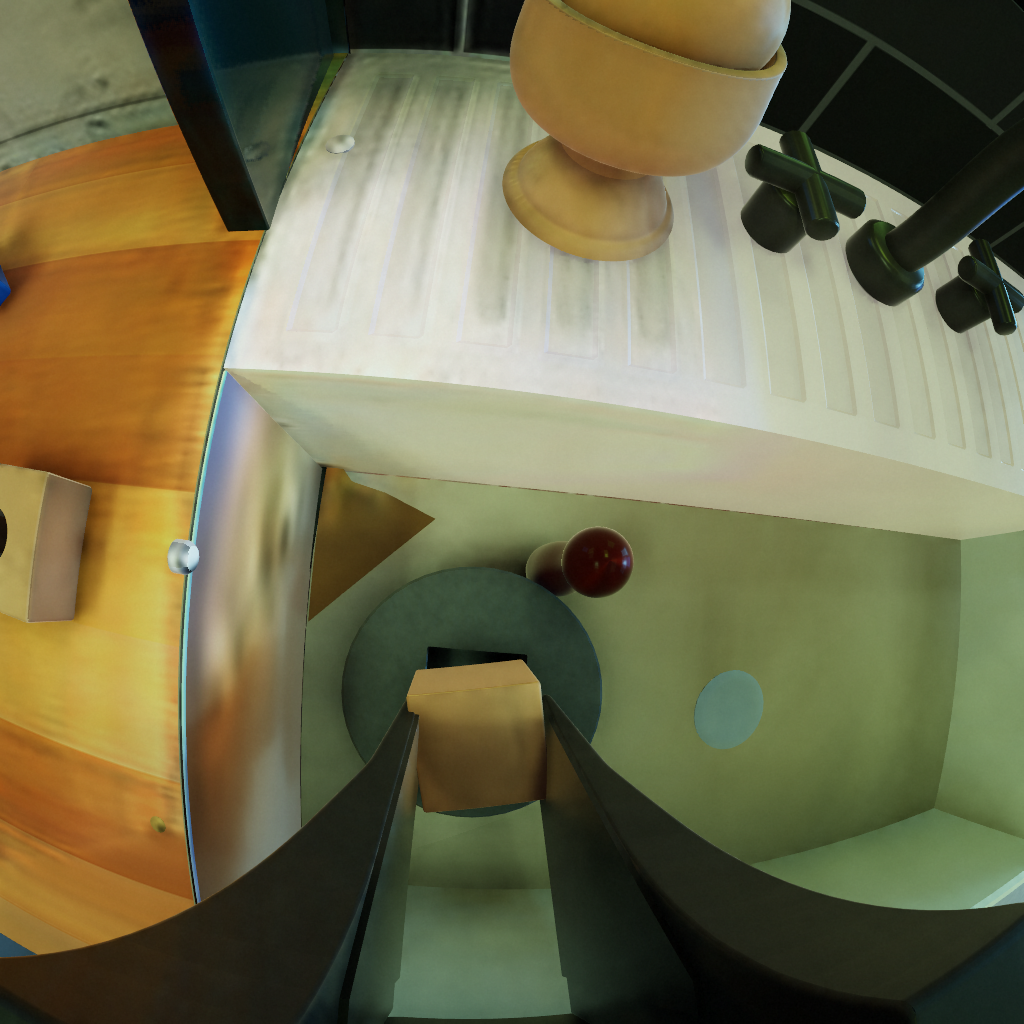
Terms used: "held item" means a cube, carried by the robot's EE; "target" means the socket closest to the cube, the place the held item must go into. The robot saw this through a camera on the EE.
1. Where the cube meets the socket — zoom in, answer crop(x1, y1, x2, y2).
crop(370, 600, 600, 830)
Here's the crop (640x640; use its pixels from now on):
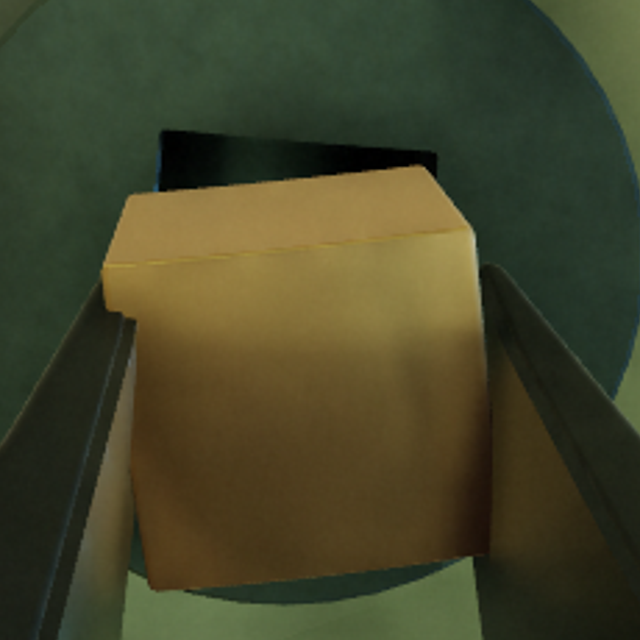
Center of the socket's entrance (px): (288, 275)
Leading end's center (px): (292, 320)
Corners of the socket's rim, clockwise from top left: (159, 128), (438, 151), (414, 411), (139, 392)
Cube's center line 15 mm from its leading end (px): (299, 366)
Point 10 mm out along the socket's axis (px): (293, 296)
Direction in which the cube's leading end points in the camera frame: [-0.11, 0.11, 0.99]
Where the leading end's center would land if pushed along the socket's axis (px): (285, 291)
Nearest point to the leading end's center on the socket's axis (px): (295, 303)

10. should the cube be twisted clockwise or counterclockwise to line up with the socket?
clockwise

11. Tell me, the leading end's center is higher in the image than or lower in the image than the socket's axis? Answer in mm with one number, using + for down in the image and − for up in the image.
1.8

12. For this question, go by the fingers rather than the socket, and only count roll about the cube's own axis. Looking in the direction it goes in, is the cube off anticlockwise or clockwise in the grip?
anticlockwise

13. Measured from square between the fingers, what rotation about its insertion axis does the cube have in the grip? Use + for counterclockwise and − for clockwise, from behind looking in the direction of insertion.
9°

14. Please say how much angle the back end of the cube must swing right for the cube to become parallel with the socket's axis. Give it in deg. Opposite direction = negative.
1

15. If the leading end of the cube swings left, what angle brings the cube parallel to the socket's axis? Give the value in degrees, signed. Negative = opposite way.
1

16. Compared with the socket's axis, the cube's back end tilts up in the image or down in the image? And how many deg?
2° down

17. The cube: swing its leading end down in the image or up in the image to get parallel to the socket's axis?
Down

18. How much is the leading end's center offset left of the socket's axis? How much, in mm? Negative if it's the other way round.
0.3
